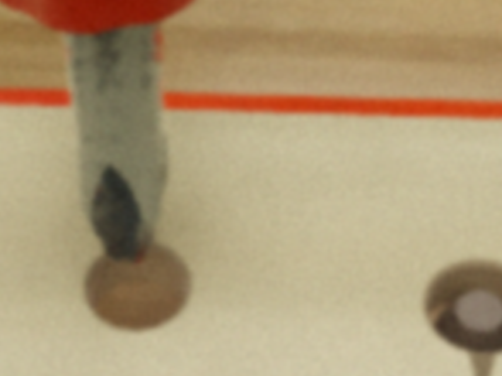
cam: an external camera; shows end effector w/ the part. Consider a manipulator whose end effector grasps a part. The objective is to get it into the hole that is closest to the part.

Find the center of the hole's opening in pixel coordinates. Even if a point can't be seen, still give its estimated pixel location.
(137, 285)
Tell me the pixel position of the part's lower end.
(128, 250)
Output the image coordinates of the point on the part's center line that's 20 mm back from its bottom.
(121, 149)
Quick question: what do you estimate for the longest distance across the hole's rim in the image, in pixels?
99
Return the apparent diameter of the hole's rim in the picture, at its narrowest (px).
82
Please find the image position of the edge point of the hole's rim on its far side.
(134, 244)
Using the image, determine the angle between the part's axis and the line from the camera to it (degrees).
34.7
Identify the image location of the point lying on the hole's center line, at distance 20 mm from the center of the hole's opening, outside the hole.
(131, 189)
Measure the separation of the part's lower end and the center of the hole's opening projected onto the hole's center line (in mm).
1.1
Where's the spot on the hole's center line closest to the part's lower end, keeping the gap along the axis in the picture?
(137, 280)
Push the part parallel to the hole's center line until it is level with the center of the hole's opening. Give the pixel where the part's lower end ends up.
(129, 254)
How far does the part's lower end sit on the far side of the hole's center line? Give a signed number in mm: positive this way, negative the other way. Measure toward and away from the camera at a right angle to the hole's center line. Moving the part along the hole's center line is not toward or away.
4.6
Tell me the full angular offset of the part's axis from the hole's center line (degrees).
0.8
